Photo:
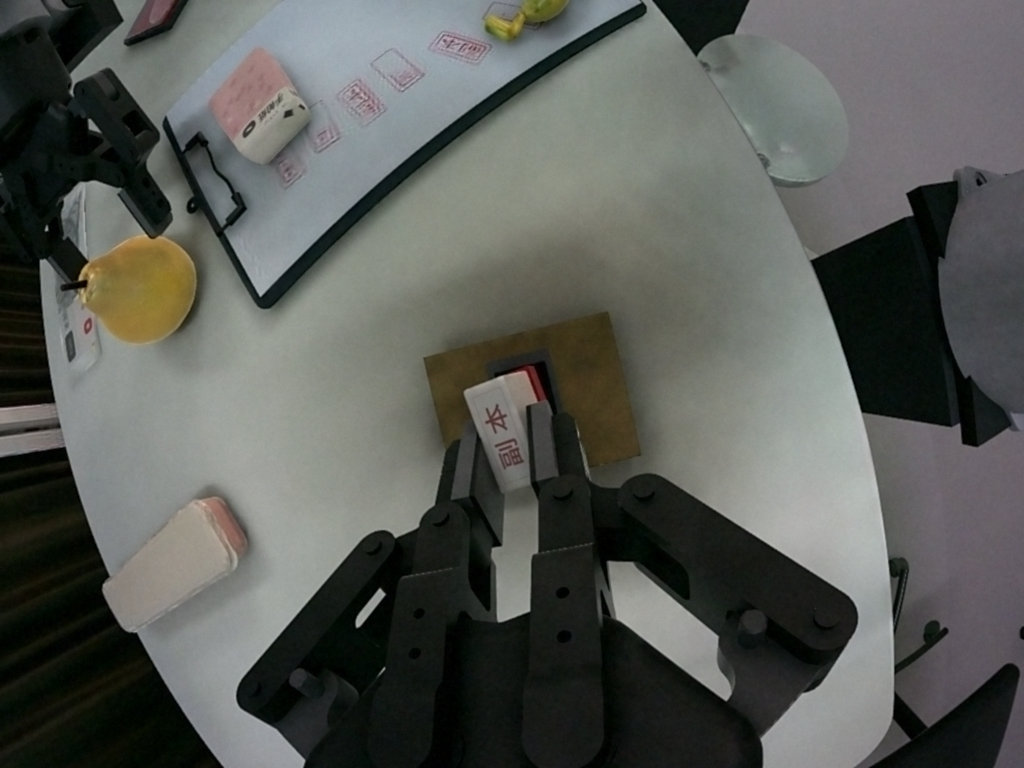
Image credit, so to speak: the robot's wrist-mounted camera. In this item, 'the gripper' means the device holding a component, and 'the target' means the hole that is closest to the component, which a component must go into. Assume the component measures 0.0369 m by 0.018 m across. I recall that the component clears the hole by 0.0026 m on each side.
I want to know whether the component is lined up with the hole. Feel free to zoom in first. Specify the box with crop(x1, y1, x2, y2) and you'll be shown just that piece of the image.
crop(410, 280, 620, 490)
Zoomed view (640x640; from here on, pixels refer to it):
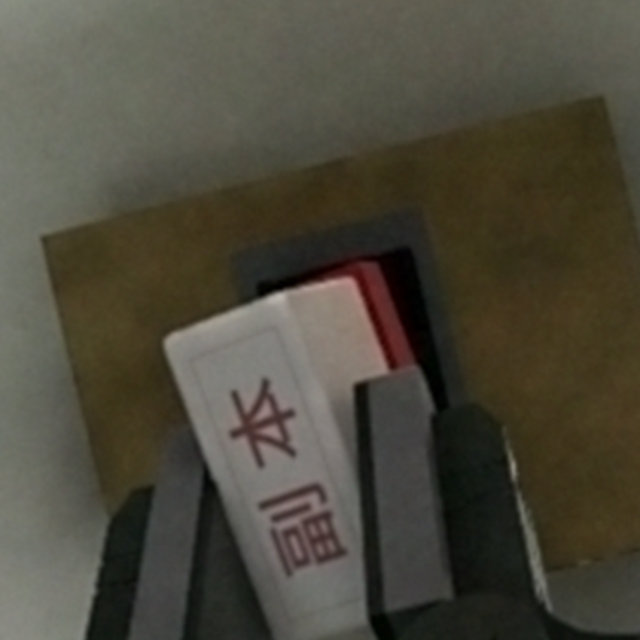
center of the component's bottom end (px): (363, 407)
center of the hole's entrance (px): (366, 405)
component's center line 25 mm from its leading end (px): (338, 428)
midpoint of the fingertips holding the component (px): (321, 506)
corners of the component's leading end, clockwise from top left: (258, 306), (377, 261), (469, 508), (350, 550)
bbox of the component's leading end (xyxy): [258, 261, 469, 550]
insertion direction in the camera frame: [0.12, -0.03, 0.99]
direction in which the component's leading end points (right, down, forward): [0.16, -0.04, 0.99]
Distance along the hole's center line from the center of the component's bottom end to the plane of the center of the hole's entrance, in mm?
Can't tell exactly from nearly end-on: roughly 0 to 13 mm. A side view would settle it.
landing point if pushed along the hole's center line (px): (367, 403)
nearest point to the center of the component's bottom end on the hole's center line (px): (363, 409)
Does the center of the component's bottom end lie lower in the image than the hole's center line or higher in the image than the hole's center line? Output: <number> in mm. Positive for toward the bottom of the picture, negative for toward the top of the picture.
0
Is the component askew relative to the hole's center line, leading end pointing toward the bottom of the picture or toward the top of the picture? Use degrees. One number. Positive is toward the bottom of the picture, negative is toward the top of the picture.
-0.4
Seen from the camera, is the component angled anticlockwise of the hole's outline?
Yes
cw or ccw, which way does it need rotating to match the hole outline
cw
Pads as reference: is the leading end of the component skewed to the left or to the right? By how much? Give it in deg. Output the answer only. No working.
0.2° left
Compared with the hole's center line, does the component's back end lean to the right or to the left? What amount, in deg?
2.1° left
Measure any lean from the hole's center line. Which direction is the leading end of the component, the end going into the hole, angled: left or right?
right
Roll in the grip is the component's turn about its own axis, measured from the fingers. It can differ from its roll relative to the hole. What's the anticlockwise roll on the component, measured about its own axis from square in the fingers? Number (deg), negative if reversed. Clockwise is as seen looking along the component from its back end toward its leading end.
5.3
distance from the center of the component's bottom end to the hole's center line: 0 mm
